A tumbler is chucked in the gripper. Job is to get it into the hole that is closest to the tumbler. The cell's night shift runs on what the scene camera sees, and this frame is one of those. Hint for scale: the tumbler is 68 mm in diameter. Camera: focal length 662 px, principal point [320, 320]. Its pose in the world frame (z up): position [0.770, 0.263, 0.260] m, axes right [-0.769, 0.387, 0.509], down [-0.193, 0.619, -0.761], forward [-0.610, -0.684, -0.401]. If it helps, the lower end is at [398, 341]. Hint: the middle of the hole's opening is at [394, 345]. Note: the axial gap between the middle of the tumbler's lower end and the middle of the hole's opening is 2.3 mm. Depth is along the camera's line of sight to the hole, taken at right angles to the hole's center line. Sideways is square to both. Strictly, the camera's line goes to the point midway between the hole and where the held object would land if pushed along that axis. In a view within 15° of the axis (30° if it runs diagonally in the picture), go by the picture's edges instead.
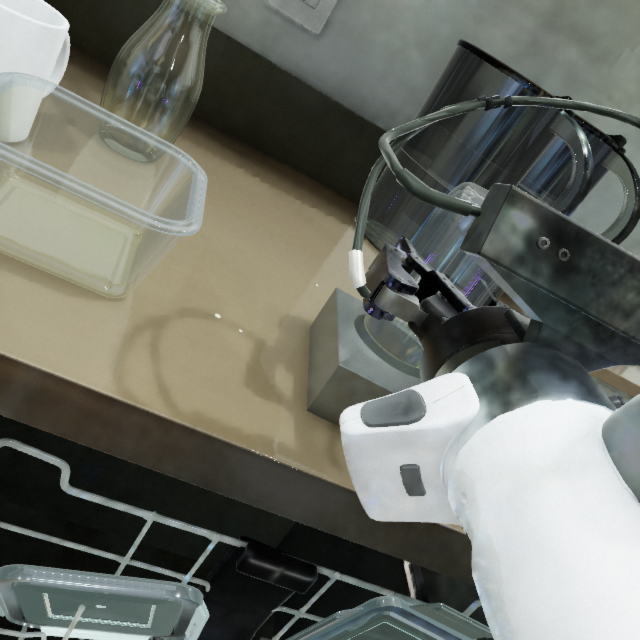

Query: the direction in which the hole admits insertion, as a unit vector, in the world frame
[0.00, 0.00, -1.00]

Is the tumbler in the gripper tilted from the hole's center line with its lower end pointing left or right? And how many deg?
0 degrees

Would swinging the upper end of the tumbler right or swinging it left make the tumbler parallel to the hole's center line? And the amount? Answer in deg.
0 degrees

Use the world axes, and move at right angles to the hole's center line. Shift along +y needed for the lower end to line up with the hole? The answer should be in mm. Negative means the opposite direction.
3.1

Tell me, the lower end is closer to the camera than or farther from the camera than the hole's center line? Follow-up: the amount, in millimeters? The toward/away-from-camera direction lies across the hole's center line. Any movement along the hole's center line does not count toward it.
5.5 mm farther

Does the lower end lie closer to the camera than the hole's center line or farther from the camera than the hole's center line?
Farther

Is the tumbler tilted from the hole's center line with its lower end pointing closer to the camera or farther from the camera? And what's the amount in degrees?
1 degree farther

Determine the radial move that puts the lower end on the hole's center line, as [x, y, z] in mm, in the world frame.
[4.6, 3.1, 0.0]

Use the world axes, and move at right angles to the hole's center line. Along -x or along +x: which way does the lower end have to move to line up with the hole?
+x

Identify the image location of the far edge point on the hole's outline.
[404, 332]

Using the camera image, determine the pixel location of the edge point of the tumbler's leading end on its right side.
[432, 366]

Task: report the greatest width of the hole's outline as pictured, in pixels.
96

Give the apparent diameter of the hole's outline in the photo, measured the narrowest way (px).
35

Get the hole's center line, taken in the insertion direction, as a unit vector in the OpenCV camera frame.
[-0.51, 0.76, 0.40]

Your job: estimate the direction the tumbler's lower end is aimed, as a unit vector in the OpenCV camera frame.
[-0.50, 0.76, 0.41]

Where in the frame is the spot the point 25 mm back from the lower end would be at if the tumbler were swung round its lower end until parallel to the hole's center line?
[417, 316]

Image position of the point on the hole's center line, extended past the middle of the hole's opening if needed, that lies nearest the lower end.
[396, 343]
